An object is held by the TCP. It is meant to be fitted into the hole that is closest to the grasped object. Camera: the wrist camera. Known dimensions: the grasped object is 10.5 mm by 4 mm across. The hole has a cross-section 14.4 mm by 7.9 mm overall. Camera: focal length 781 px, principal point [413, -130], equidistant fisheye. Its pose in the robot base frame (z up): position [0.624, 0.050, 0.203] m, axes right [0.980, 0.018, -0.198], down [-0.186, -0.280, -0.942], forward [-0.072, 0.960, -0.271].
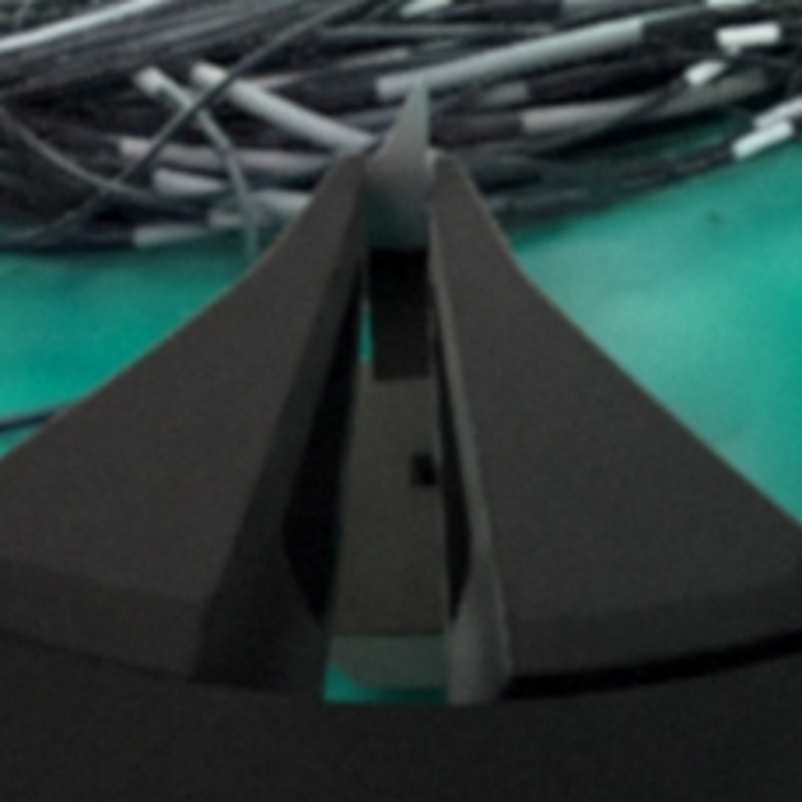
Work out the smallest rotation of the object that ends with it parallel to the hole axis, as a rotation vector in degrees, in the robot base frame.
[-3, -11, 0]
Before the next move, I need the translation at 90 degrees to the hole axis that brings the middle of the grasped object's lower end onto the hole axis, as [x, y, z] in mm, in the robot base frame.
[3.9, -6.6, 0.0]
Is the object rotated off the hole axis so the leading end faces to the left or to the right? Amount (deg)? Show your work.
Leading end at [402, 374]
50 mm back along its center line: [397, 157]
If it were straight, that would be at [324, 150]
The difference has a component of 66.6 px to the right
At about 7.68 px/mm, that's 66.6 / 7.68 = 8.7 mm
Its tail end leans asin(8.7 / 50) = 10° that way, so its leading end points to the left
=> Left, 10 degrees
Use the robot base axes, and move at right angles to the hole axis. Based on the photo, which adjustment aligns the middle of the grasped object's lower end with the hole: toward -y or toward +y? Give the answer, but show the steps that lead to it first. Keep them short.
Move to the right ≈ 1.9 mm, along [0.96, 0.28, 0.00]
Move further from the camera ≈ -7.4 mm, along [-0.28, 0.96, 0.00]
y: 1.9 × 0.28 + -7.4 × 0.96 = -6.6 mm
=> -y
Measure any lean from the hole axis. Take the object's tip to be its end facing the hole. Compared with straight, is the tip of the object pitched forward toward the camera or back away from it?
The tip is pitched back away from the camera.
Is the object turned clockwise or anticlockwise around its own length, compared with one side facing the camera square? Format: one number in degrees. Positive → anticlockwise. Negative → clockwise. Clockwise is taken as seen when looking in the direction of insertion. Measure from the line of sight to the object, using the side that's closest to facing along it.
5
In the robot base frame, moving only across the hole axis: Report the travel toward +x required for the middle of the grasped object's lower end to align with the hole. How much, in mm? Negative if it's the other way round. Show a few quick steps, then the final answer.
Move to the right ≈ 1.9 mm, along [0.96, 0.28, 0.00]
Move further from the camera ≈ -7.4 mm, along [-0.28, 0.96, 0.00]
x: 1.9 × 0.96 + -7.4 × -0.28 = 3.9 mm
=> 3.9
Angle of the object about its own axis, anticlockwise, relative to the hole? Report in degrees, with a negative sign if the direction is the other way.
7
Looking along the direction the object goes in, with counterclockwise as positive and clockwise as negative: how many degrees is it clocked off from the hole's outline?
7°
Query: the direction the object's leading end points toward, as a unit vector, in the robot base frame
[-0.19, 0.05, -0.98]
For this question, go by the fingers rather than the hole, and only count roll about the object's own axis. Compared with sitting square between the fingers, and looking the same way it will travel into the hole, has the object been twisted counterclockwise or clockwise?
counterclockwise
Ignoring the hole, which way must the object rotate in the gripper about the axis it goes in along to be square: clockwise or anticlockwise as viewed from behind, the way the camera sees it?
clockwise
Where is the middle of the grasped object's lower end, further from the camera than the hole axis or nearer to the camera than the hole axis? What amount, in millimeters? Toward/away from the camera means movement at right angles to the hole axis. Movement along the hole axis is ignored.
Further, 7.4 mm
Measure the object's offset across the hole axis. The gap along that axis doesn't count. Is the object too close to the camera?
No.
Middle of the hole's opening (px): [449, 467]
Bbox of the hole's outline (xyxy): [409, 446, 490, 488]
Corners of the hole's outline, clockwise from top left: [410, 454], [488, 446], [490, 481], [409, 488]
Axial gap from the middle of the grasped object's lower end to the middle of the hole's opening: 22.9 mm
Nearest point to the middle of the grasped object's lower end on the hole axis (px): [425, 403]
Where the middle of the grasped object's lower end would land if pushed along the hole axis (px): [428, 441]
